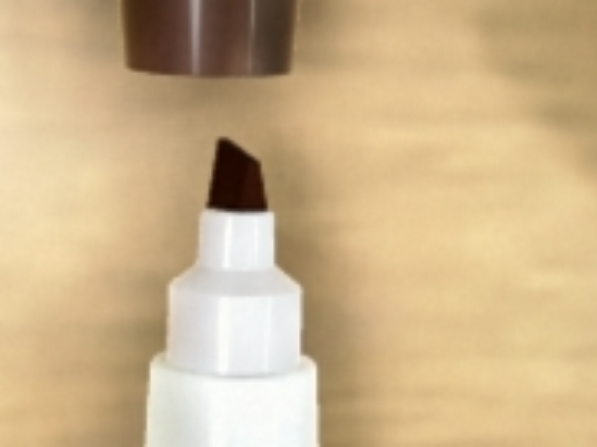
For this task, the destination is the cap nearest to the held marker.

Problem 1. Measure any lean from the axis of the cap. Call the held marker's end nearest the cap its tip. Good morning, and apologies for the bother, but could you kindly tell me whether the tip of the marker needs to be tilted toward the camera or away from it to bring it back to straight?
Toward
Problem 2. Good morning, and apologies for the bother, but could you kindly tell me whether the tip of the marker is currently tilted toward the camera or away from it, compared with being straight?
Away
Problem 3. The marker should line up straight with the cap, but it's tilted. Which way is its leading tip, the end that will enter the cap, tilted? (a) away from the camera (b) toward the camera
a
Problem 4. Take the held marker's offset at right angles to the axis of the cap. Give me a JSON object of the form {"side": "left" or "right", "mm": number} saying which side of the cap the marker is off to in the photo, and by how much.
{"side": "right", "mm": 2.5}
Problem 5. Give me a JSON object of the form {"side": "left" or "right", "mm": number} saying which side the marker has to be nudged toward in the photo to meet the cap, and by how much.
{"side": "left", "mm": 2.5}
